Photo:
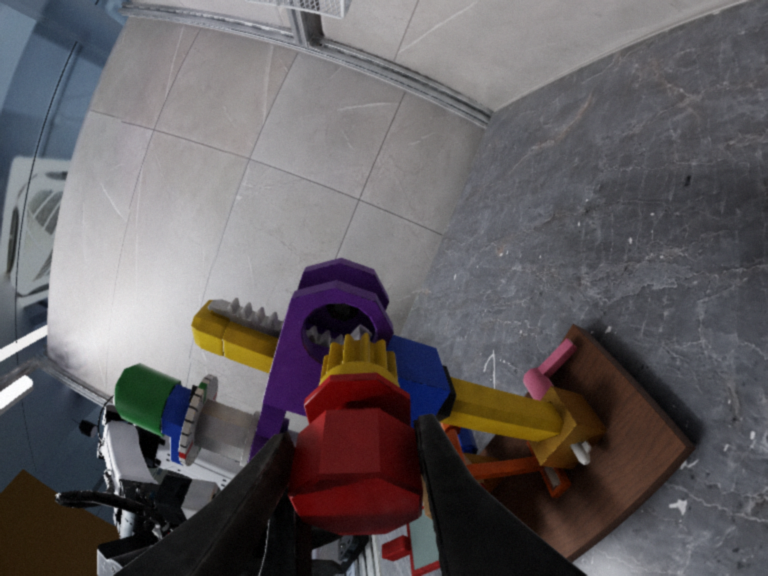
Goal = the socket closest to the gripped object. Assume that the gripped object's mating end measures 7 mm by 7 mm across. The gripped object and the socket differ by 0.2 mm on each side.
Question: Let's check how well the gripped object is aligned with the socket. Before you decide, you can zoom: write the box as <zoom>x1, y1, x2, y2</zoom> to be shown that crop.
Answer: <zoom>300, 270, 420, 390</zoom>
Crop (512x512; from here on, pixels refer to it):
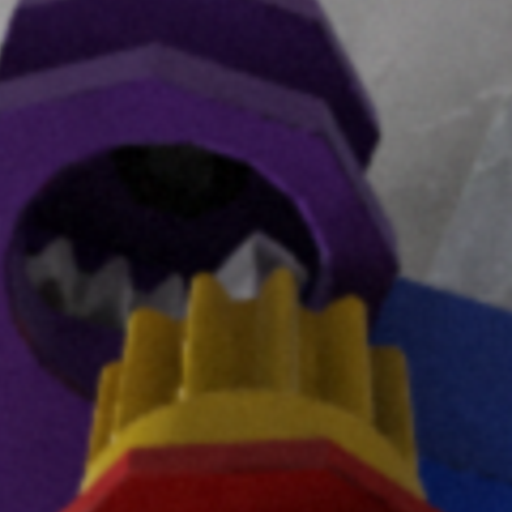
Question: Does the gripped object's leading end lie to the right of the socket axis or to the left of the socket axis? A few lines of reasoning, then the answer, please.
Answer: Leading end at [260, 256], socket at [183, 153]
Gap along the axis ≈ 13.6 mm
Pushed straight in, it lands at [260, 193]
Its miss has a component of 79.3 px right
Scale that way ≈ 9.33 px/mm
Offset = 79.3 / 9.33 = 8.5 mm
=> right
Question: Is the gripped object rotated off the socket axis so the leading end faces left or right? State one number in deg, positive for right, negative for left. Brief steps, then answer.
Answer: Leading end at [260, 256]
30 mm back along its center line: [254, 448]
If it were straight, that would be at [260, 434]
The difference has a component of 5.3 px left
At about 12.06 px/mm, that's 5.3 / 12.06 = 0.4 mm
Its rear end leans asin(0.4 / 30) = 1° that way, so its leading end points right
=> +1
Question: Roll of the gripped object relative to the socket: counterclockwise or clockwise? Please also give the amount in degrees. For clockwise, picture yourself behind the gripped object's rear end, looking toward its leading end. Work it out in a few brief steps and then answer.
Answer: Across its leading end, its midline runs from [239, 241] to [280, 270]
Matched to the socket, that would run from [235, 247] to [285, 264]
So it's rolled about 19° clockwise
=> clockwise, 19°
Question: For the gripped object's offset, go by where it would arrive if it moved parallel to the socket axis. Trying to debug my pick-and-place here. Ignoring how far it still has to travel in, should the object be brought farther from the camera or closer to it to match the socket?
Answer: Closer
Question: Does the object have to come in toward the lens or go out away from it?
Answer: in
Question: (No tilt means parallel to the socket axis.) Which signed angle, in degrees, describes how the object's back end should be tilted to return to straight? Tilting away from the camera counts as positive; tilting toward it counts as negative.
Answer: -3°
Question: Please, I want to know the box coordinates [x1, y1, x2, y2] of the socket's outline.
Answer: [138, 111, 229, 194]
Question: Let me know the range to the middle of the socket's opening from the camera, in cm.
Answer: 16.1 cm
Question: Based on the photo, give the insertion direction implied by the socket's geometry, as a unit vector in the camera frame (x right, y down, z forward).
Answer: [-0.06, -0.39, 0.92]
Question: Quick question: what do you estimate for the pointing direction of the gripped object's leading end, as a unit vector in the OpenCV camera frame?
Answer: [-0.04, -0.43, 0.90]
